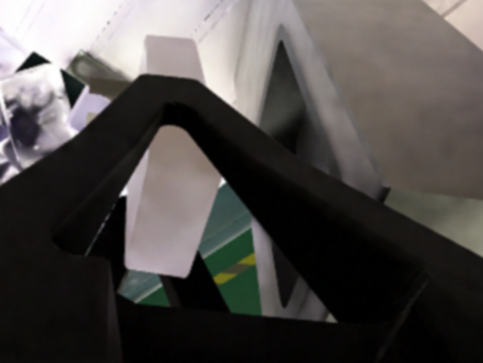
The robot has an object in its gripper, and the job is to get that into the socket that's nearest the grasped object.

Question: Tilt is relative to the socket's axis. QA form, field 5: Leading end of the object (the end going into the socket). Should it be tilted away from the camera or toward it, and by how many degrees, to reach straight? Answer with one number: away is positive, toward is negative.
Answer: -10°

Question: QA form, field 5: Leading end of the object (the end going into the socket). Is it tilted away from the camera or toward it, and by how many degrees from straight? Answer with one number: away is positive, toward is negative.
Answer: 10°
